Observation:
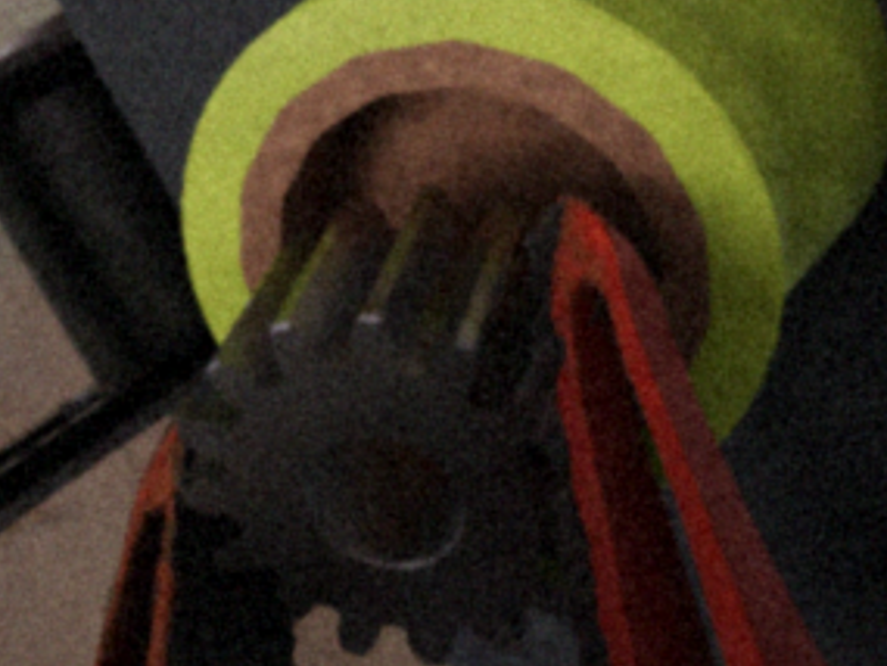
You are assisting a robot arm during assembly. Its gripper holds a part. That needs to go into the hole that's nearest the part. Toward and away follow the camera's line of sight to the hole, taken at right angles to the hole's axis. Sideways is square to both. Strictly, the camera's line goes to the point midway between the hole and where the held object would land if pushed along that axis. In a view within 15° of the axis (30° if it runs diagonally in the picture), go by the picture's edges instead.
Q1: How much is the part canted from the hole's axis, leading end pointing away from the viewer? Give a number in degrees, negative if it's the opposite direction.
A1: -2

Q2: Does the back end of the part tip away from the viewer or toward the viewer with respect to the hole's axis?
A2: Away

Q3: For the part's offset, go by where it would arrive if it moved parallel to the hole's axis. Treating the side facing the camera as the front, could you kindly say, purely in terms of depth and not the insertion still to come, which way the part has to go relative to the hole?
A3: Toward the front

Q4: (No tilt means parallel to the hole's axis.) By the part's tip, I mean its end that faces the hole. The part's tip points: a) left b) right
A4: a

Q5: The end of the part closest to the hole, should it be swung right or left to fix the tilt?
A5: It should be swung right.
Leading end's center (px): [439, 350]
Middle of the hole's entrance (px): [464, 272]
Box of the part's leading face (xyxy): [261, 183, 627, 498]
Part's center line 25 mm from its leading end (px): [383, 502]
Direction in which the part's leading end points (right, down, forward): [0.21, -0.43, 0.88]
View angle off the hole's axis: 32°
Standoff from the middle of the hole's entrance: 1.6 mm
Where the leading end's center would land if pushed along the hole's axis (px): [443, 342]
